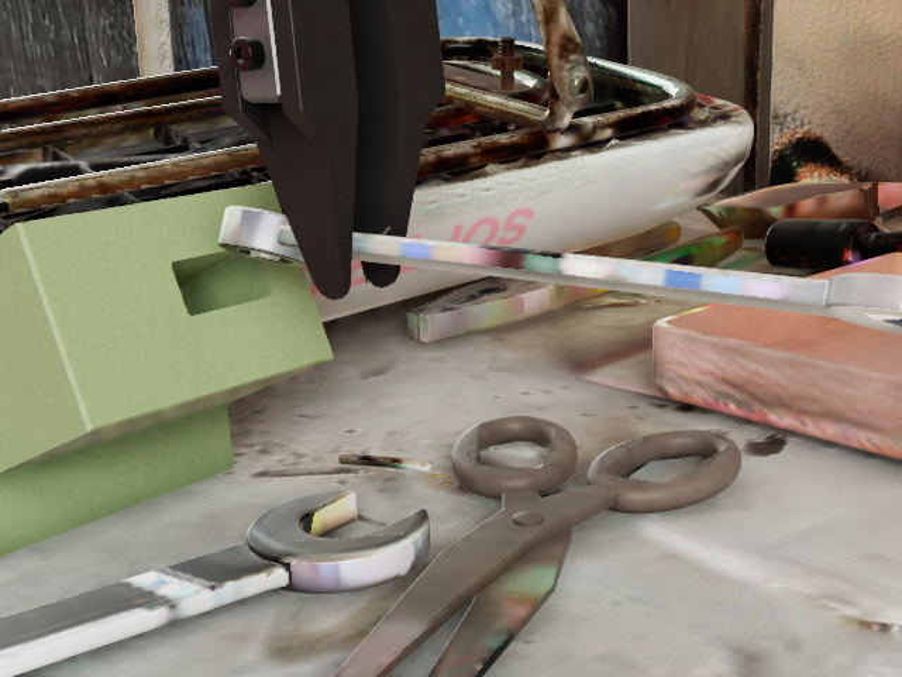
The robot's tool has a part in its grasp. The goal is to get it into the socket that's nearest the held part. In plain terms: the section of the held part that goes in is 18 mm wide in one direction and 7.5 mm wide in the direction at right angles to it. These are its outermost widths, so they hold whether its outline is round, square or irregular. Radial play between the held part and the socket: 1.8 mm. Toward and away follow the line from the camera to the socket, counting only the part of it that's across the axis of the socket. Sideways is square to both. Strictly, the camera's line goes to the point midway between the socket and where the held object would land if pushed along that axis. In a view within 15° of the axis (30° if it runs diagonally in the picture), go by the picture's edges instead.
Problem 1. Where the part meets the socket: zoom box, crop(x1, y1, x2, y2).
crop(20, 0, 490, 470)
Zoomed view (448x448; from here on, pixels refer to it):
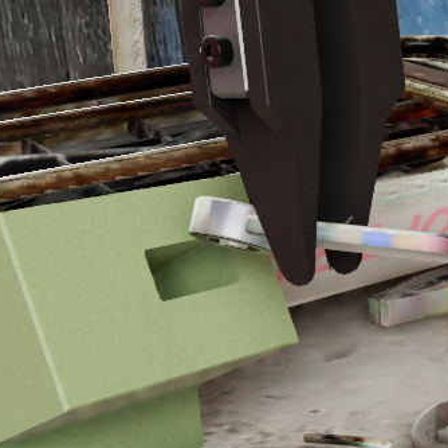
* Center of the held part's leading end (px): (206, 223)
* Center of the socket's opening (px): (194, 266)
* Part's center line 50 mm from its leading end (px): (394, 244)
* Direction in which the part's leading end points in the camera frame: [-0.77, -0.12, 0.63]
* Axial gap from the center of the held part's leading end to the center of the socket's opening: 8 mm
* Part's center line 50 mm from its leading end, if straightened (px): (367, 130)
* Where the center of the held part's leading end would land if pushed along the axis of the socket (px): (184, 235)

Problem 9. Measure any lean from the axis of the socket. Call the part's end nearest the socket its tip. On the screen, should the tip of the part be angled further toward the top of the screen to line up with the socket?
No

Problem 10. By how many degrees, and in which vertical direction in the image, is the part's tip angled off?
23° up

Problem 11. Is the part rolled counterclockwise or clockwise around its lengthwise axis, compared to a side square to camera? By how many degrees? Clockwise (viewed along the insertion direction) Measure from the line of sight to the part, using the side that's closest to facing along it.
Clockwise, 9°

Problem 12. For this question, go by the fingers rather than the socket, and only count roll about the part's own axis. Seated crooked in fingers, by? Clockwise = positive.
+24°

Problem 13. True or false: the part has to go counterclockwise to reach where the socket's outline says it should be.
True.
